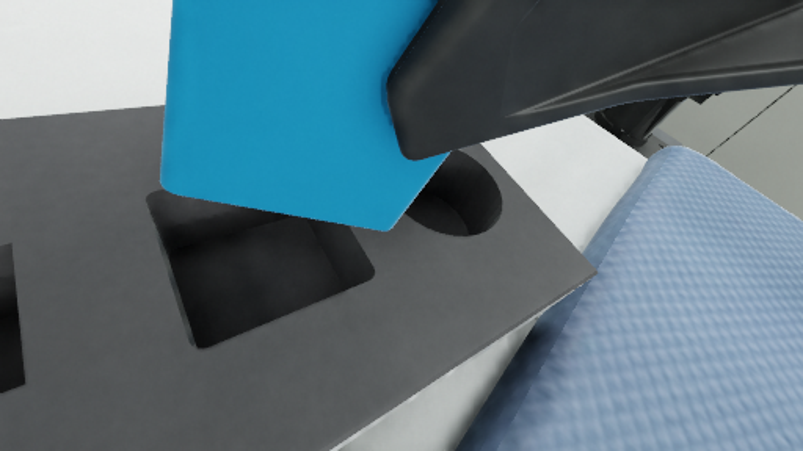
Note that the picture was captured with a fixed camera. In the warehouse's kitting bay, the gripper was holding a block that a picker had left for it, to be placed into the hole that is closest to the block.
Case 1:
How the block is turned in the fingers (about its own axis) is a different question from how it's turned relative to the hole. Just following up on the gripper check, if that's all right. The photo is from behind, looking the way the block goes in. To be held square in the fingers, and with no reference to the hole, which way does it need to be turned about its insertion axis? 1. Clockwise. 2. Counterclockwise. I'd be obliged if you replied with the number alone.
2
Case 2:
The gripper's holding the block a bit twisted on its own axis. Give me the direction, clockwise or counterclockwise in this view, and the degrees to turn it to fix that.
Counterclockwise, 15°
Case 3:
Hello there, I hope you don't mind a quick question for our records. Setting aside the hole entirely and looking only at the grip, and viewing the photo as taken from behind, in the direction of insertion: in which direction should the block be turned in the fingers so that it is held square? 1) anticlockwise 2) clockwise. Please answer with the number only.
1
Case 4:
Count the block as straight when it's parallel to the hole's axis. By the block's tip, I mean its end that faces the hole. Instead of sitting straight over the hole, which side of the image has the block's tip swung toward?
Left
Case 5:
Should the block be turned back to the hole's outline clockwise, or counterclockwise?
counterclockwise
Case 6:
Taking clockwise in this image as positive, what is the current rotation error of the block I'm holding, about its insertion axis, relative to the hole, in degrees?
+23°
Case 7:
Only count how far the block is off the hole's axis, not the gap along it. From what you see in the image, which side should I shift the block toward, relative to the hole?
The left
